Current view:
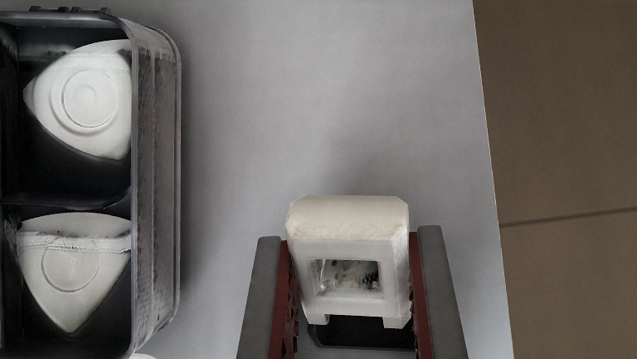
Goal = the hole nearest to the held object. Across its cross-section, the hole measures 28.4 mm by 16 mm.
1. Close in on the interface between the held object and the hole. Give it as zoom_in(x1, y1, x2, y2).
zoom_in(250, 139, 470, 359)
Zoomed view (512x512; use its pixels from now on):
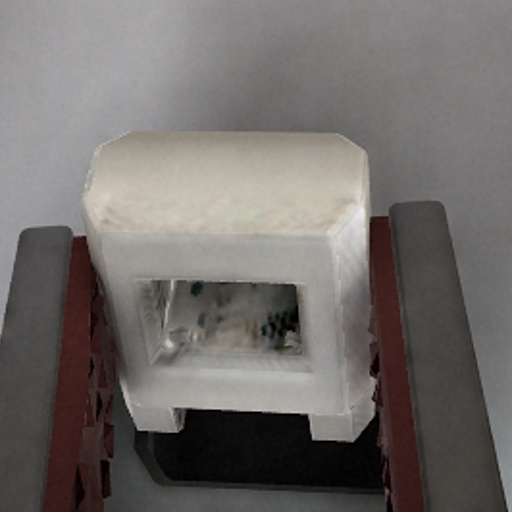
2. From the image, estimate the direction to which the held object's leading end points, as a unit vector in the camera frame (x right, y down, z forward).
[0.13, 0.77, 0.63]
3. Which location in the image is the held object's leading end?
[252, 402]
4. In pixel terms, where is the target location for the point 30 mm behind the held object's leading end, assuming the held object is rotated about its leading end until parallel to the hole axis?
[259, 185]
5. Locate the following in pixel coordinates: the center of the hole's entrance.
[277, 427]
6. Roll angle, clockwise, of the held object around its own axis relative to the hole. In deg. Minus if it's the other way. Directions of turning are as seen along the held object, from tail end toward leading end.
6
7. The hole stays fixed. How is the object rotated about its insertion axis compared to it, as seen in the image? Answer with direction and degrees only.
clockwise 6 degrees
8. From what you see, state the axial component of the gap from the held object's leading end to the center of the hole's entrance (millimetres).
4.3 mm
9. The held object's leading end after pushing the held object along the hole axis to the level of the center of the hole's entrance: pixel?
[251, 429]
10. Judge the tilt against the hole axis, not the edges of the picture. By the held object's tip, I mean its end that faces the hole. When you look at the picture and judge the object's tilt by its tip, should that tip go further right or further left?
The tip should go further left.
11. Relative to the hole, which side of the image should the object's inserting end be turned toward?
Left
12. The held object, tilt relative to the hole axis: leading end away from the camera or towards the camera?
away
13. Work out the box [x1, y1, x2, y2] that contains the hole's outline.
[147, 371, 408, 488]
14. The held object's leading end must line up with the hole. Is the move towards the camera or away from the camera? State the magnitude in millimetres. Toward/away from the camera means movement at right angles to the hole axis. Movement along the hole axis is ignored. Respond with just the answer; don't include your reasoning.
away, 0.5 mm
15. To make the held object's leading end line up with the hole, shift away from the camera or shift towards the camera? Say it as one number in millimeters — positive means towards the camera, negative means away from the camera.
-0.5
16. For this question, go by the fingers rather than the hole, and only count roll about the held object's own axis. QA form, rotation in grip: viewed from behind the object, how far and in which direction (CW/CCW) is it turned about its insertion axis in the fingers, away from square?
7° CW
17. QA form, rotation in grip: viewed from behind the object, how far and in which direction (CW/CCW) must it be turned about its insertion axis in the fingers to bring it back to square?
7° CCW
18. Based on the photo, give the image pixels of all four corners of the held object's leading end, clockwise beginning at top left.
[143, 358], [376, 367], [371, 450], [126, 437]
